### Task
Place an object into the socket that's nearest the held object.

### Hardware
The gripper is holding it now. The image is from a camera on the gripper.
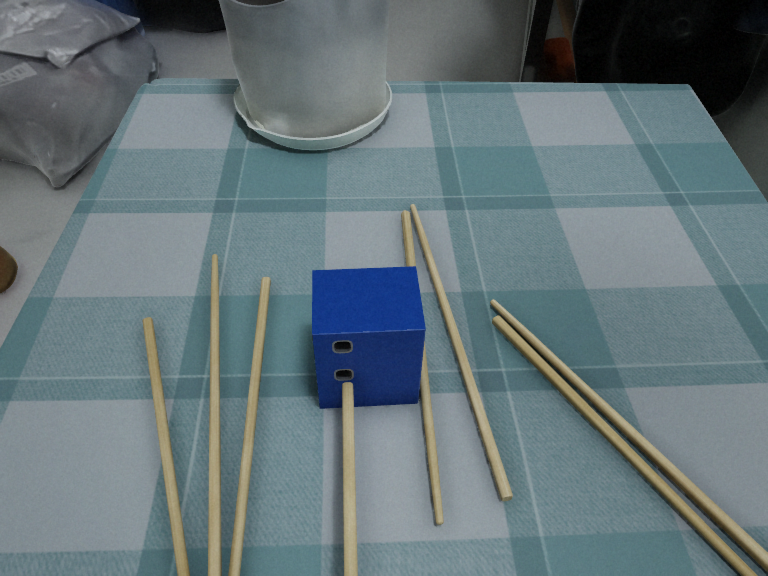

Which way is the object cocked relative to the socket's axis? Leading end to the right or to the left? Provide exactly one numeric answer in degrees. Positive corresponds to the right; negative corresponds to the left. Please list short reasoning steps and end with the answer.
Leading end at [347, 385]
50 mm back along its center line: [349, 479]
If it were straight, that would be at [351, 486]
The difference has a component of 2.2 px to the left
At about 2.47 px/mm, that's 2.2 / 2.47 = 0.9 mm
Its rear end leans asin(0.9 / 50) = 1° that way, so its leading end points to the right
Final answer: 1
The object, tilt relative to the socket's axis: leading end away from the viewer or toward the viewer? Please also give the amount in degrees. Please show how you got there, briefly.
If it were straight, the object would be seen about 55° from end-on
It's seen about 48° from end-on
Its rear end leans 55 - 48 = 7° toward the viewer, so its leading end points away from the viewer
Final answer: away, 7 deg
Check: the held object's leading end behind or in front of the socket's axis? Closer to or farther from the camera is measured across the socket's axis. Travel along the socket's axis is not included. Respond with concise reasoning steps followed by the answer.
Leading end at [347, 385], socket at [343, 374]
Gap along the axis ≈ 2.4 mm
Pushed straight in, it lands at [347, 381]
Its miss has a component of 6.5 px away from the viewer
Scale that way ≈ 1.27 px/mm
Offset = 6.5 / 1.27 = 5.1 mm
Final answer: behind
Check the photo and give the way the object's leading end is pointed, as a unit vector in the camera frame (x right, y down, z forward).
[-0.06, -0.64, 0.77]
